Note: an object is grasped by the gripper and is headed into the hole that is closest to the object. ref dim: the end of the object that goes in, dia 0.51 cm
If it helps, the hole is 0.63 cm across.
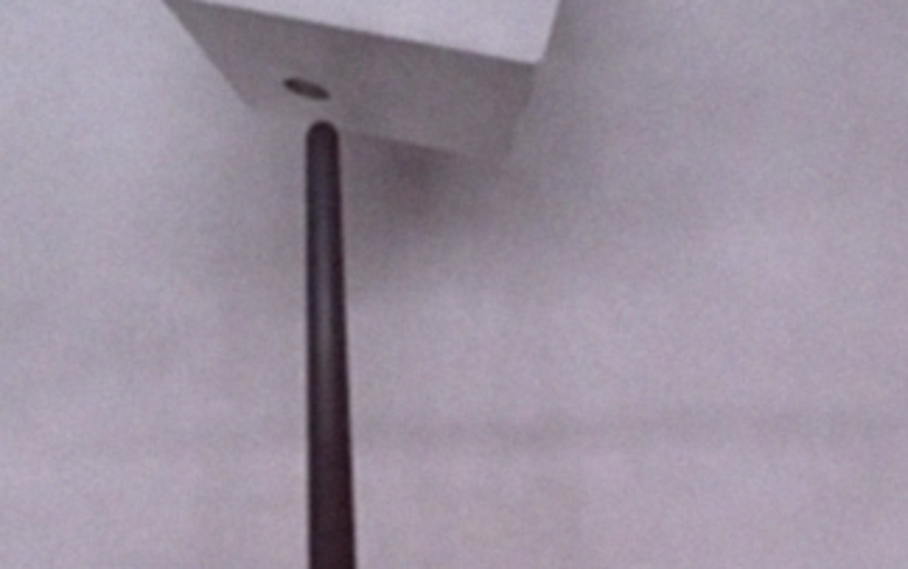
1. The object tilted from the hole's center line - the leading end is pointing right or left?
Left

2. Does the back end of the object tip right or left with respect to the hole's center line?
Right

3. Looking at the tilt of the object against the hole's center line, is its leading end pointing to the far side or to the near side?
Far side

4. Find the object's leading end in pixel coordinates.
[321, 122]

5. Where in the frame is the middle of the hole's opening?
[306, 89]

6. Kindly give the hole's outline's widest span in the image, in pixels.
50 px

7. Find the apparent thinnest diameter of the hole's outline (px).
16 px

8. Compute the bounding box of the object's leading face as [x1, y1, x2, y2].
[305, 115, 338, 129]

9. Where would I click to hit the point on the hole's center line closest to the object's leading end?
[300, 116]

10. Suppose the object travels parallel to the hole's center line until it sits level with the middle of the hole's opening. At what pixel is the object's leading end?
[327, 95]
